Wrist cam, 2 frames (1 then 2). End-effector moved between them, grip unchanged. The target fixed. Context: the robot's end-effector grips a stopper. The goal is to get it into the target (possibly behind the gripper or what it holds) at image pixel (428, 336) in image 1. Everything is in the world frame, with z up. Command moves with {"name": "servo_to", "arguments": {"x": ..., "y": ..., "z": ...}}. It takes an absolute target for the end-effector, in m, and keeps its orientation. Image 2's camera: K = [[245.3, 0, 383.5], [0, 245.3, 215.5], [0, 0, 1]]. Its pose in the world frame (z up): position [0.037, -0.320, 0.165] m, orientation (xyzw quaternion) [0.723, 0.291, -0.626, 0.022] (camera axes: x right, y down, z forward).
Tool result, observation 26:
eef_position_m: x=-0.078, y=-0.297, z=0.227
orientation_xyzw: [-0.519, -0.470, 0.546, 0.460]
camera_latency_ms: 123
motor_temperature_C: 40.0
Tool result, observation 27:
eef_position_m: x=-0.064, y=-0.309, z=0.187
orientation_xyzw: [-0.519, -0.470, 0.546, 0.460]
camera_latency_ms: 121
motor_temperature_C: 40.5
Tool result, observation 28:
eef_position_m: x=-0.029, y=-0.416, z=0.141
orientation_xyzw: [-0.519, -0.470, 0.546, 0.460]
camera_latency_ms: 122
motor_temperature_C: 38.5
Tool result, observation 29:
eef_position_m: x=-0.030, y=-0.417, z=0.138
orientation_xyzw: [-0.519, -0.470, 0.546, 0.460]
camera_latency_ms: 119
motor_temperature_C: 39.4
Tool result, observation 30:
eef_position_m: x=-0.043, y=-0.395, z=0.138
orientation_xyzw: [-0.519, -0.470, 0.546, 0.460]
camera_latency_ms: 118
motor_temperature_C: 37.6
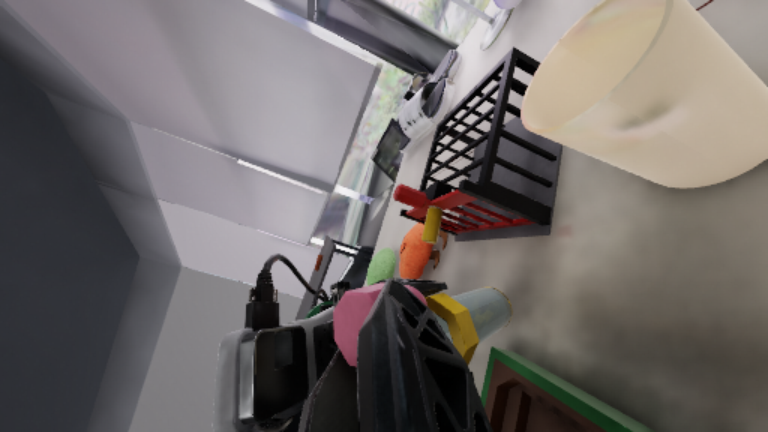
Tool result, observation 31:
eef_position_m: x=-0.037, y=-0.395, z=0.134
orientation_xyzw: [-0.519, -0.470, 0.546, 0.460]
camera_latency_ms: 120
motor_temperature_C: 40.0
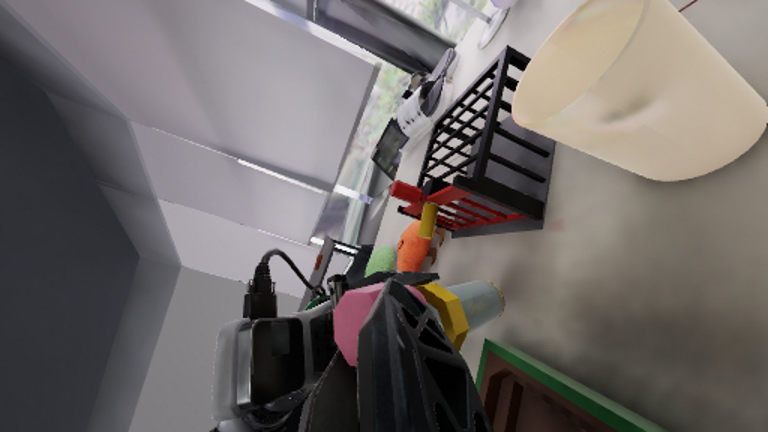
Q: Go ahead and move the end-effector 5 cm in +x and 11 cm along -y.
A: {"name": "servo_to", "arguments": {"x": 0.013, "y": -0.505, "z": 0.134}}

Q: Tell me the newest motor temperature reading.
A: 40.0 C

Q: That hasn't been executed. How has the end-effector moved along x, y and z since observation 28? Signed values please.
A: x=-0.008, y=0.021, z=-0.007
